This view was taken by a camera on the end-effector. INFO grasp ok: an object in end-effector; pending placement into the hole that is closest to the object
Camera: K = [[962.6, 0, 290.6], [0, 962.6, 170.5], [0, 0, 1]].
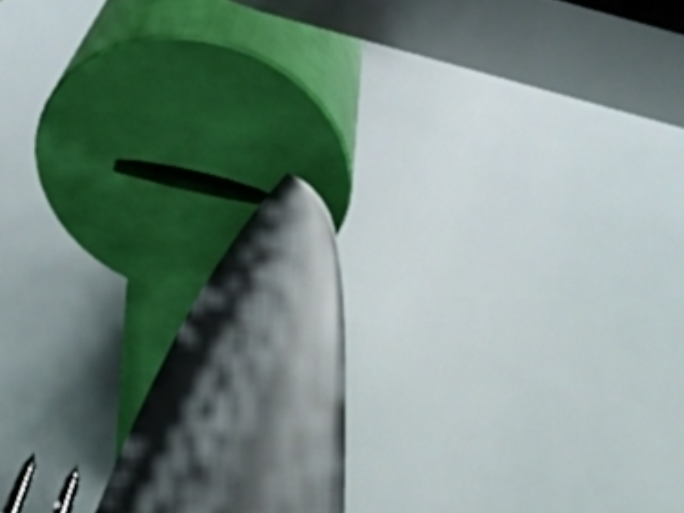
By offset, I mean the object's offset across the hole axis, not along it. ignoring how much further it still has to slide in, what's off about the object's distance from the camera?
it's too close
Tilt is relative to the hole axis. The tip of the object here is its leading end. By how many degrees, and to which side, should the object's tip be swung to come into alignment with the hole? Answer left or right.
2 degrees, left
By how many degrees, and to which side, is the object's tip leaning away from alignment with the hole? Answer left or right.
2 degrees, right
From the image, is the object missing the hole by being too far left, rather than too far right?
No
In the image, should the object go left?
Yes
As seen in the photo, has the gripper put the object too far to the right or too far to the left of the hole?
It has put it too far to the right.
